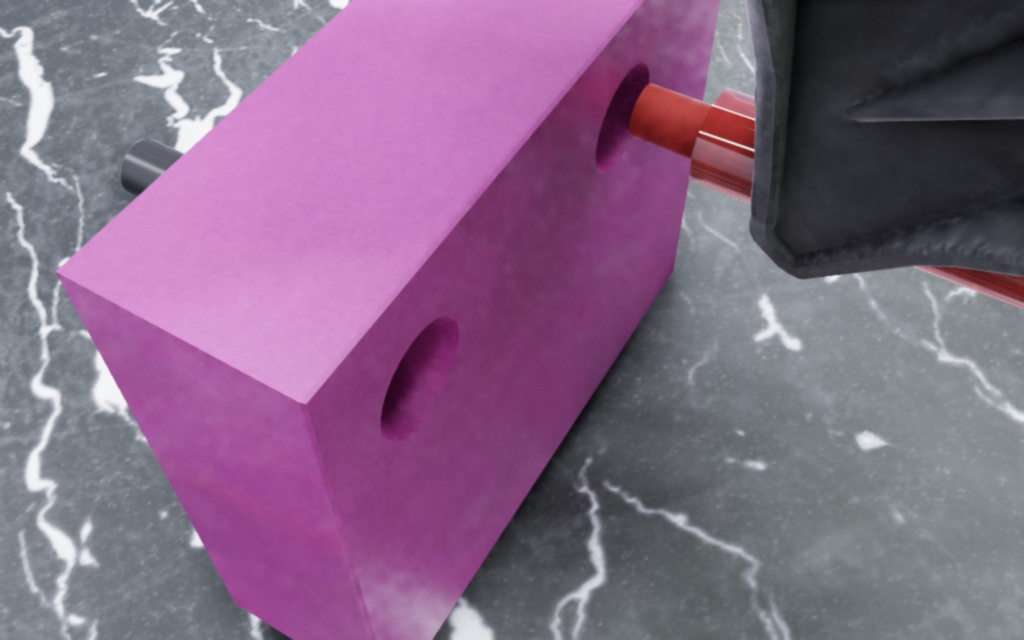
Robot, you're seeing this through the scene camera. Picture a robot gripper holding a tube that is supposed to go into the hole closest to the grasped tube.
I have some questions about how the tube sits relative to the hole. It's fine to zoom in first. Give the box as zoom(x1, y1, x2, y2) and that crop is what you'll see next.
zoom(570, 0, 790, 220)
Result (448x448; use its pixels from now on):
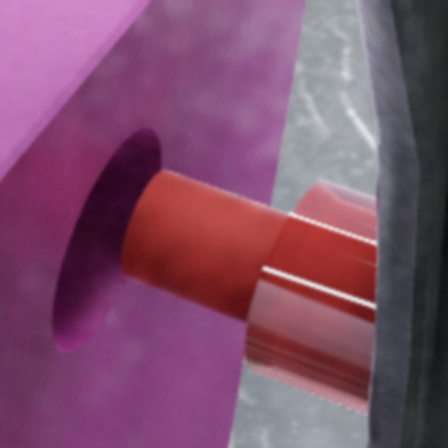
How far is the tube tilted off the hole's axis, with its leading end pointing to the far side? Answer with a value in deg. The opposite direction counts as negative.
1
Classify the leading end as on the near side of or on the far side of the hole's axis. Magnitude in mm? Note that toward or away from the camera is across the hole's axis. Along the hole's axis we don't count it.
near side, 3 mm
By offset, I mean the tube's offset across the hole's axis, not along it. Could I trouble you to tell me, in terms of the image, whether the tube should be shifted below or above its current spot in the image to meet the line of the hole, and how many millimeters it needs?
Below, 2 mm
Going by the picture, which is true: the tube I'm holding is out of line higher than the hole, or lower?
higher
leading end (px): (146, 224)
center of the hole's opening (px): (107, 242)
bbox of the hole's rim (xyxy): [52, 127, 161, 352]
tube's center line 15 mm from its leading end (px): (320, 288)
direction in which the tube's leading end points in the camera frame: [-0.86, -0.40, 0.33]
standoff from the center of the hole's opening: 3 mm
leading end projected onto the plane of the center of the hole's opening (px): (108, 209)
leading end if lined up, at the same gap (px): (145, 256)
